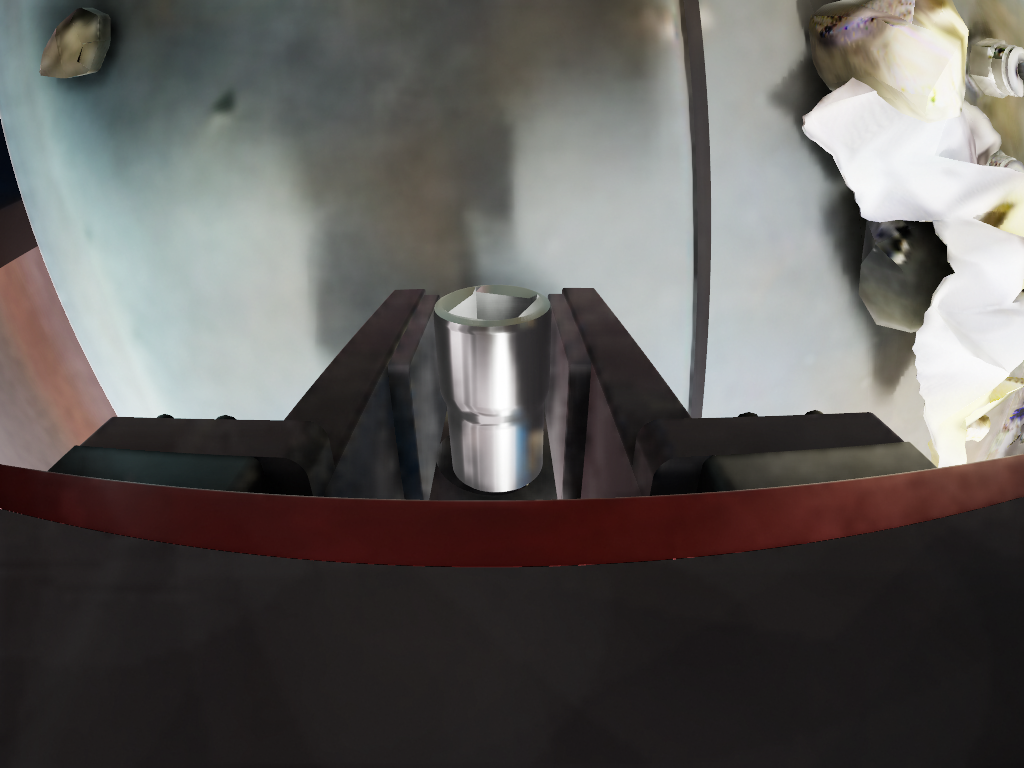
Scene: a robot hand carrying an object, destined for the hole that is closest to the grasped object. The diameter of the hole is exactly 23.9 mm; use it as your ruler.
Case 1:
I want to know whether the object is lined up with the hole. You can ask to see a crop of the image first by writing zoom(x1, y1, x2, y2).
zoom(280, 200, 680, 600)
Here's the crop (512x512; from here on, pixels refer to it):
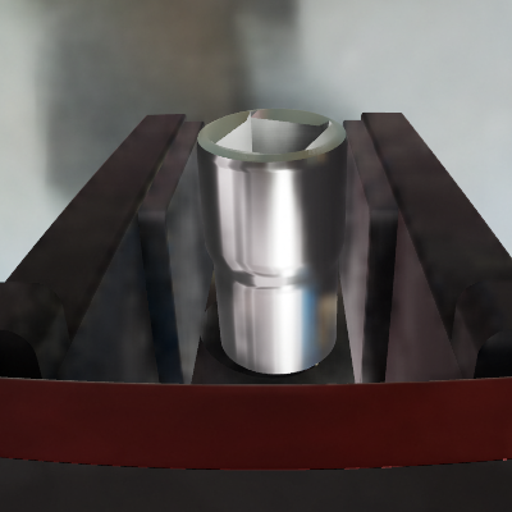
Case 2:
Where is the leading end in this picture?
[278, 339]
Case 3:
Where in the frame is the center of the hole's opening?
[265, 330]
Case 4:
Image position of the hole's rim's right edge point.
[331, 339]
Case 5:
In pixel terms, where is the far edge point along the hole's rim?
[271, 290]
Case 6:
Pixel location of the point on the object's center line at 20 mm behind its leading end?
[275, 238]
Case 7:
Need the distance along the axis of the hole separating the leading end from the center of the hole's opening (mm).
3 mm
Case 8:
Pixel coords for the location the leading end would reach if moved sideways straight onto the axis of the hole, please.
[267, 317]
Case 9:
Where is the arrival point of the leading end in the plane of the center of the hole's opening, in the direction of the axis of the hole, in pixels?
[276, 352]
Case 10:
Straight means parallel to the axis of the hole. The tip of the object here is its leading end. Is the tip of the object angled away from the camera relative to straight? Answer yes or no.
no
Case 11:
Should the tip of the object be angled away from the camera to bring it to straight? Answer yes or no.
yes
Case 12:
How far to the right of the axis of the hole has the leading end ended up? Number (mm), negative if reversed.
2
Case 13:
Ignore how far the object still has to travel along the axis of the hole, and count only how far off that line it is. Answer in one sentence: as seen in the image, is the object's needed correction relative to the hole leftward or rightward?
Its needed correction is leftward.
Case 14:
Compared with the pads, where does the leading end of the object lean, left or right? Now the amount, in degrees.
right, 1 deg
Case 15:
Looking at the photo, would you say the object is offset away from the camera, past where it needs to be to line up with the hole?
No
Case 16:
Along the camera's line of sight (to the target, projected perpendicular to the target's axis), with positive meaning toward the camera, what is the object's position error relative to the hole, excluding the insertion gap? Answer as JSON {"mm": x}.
{"mm": 5}
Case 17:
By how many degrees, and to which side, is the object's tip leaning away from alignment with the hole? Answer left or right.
8 degrees, right
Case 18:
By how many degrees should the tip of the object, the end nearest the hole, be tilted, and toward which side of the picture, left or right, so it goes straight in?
8° to the left
